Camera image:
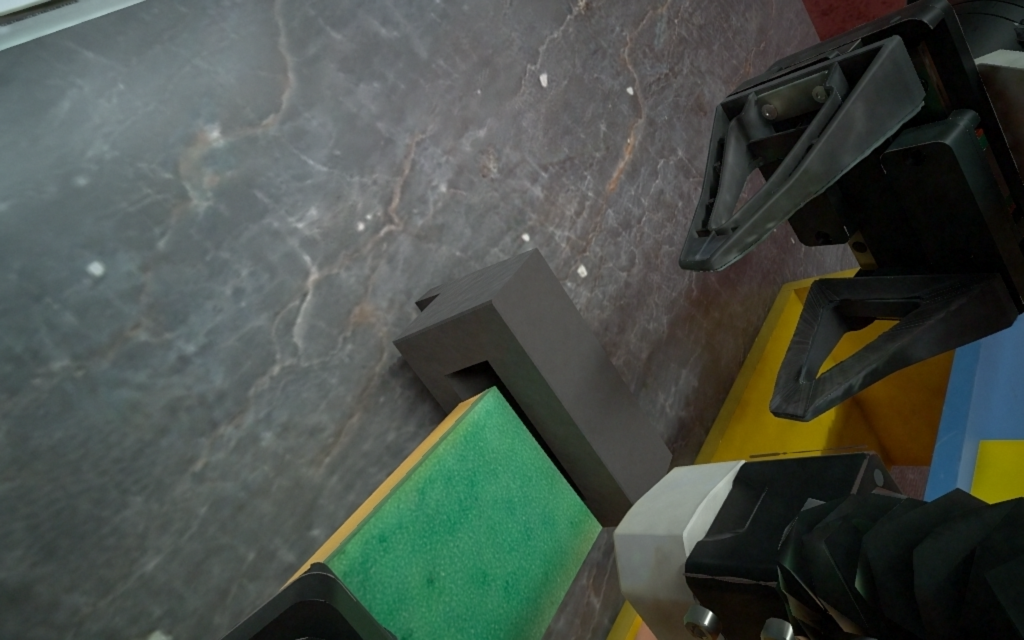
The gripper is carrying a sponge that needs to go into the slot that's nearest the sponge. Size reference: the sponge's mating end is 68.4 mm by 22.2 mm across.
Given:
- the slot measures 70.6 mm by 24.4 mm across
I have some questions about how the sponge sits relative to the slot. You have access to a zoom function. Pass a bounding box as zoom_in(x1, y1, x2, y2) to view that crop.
zoom_in(350, 210, 780, 640)
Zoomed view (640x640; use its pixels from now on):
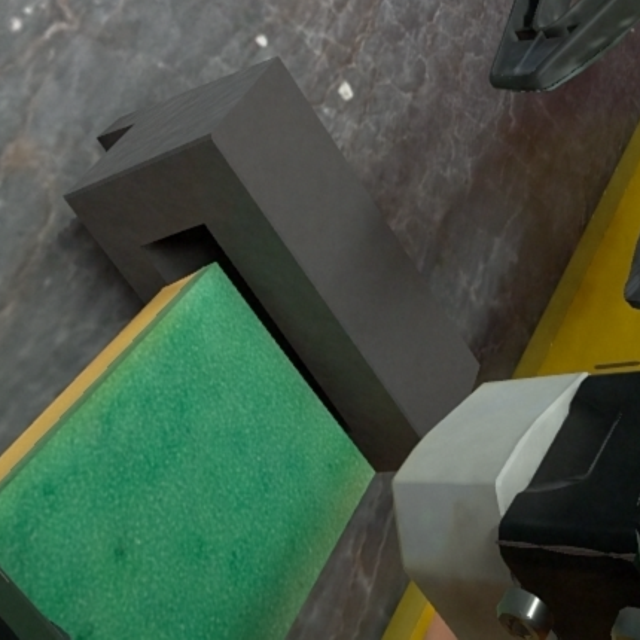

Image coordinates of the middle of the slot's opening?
[247, 339]

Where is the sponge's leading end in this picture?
[269, 377]

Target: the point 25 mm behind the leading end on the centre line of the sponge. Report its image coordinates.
[218, 446]

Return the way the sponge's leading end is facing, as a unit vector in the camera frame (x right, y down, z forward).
[0.50, -0.49, 0.71]

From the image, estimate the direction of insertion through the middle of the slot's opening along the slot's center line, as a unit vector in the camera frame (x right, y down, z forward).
[0.43, -0.55, 0.72]

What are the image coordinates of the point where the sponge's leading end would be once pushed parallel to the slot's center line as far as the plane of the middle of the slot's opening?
[276, 364]

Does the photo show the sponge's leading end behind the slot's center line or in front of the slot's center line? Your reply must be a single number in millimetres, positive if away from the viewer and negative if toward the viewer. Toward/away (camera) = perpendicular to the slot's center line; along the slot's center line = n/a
2.4

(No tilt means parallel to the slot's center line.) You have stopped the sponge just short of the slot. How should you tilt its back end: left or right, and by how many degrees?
Right, 5°

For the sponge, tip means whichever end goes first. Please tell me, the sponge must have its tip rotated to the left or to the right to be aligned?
To the left.

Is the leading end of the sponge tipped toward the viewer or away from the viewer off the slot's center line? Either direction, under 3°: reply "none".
none

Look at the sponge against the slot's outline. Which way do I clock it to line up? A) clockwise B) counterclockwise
A
